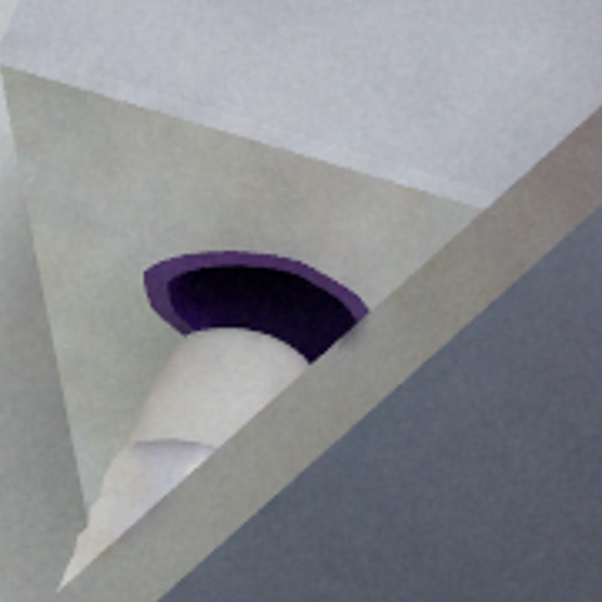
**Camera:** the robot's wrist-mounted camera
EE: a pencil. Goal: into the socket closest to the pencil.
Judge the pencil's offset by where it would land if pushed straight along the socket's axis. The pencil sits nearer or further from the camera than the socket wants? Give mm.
Further, 2.6 mm.
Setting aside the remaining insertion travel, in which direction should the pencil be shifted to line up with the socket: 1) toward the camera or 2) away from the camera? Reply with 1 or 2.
1
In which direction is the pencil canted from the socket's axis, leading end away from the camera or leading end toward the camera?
Away
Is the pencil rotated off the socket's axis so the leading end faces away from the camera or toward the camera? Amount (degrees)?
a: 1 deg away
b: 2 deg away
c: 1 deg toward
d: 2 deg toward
b
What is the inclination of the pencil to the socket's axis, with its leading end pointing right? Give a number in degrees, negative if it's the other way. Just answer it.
0
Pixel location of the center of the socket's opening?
(274, 326)
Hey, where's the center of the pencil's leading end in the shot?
(256, 366)
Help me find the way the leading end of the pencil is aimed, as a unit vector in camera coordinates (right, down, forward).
[0.37, -0.88, 0.29]
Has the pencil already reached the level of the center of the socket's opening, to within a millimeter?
Yes
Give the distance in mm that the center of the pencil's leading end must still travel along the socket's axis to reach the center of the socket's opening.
0.6 mm
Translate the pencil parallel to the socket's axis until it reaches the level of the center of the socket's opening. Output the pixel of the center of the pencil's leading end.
(261, 354)
